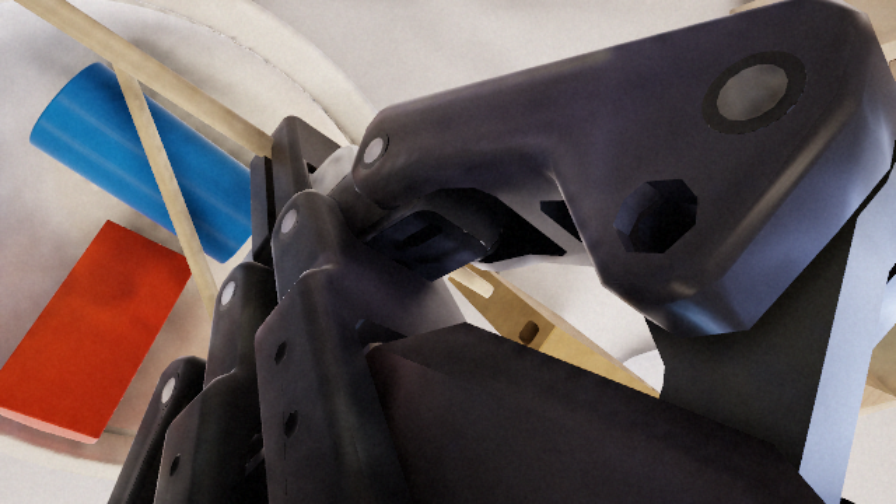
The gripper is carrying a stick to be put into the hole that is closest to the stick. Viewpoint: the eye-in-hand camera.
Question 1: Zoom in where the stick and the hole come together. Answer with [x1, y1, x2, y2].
[440, 250, 580, 390]
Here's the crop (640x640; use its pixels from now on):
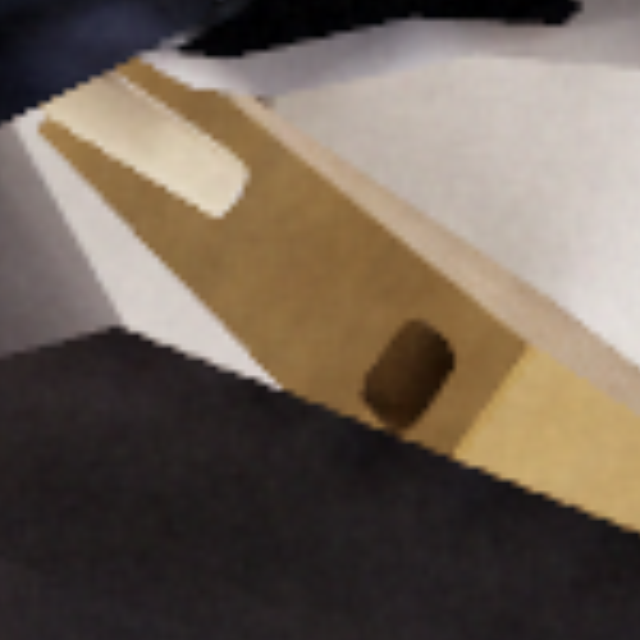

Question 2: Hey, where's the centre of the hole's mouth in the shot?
[407, 375]

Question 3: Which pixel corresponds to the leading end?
[217, 180]

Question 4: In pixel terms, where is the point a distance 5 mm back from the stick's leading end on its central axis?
[159, 143]

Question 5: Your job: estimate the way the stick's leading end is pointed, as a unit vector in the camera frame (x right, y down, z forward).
[0.71, 0.47, 0.51]

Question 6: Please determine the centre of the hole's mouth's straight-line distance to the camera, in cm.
15.8 cm

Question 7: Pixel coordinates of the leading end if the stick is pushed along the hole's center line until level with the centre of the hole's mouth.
[421, 313]

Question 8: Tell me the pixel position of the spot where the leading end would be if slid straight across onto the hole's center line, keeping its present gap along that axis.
[200, 243]

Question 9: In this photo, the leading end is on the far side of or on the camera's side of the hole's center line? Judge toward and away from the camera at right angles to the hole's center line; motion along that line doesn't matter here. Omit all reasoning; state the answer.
Far side

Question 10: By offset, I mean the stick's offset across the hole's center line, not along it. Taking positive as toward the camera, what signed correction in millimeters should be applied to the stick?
+2.3 mm

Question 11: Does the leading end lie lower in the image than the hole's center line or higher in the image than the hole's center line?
Higher

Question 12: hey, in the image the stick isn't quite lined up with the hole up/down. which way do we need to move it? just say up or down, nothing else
down
